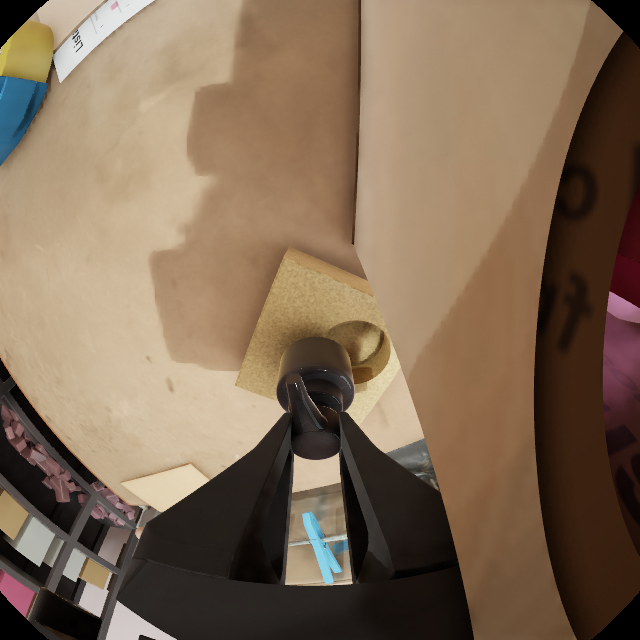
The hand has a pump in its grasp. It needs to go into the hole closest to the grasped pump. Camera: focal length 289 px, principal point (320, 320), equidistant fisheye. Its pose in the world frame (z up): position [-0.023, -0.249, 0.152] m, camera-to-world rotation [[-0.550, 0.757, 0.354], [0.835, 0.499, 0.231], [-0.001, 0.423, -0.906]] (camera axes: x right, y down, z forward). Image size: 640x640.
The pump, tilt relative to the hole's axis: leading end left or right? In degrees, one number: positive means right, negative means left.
-1

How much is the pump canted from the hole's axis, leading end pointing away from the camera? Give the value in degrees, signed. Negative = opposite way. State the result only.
-4

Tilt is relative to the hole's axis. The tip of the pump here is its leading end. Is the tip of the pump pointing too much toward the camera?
Yes

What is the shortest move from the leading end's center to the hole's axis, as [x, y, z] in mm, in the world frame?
[-13.2, 14.9, 0.0]

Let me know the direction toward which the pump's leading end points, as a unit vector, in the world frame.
[-0.05, -0.05, -1.00]

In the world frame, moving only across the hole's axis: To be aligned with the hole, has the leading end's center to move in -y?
no

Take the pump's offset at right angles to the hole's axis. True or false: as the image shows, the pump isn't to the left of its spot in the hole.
False

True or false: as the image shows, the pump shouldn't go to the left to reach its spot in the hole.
True
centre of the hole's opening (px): (353, 354)
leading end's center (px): (315, 366)
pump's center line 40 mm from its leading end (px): (315, 428)
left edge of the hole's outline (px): (315, 357)
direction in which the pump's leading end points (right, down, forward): [-0.02, -0.49, 0.87]
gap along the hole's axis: 6 mm
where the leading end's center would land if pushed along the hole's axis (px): (315, 359)
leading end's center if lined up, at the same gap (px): (354, 361)
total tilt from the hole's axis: 4°
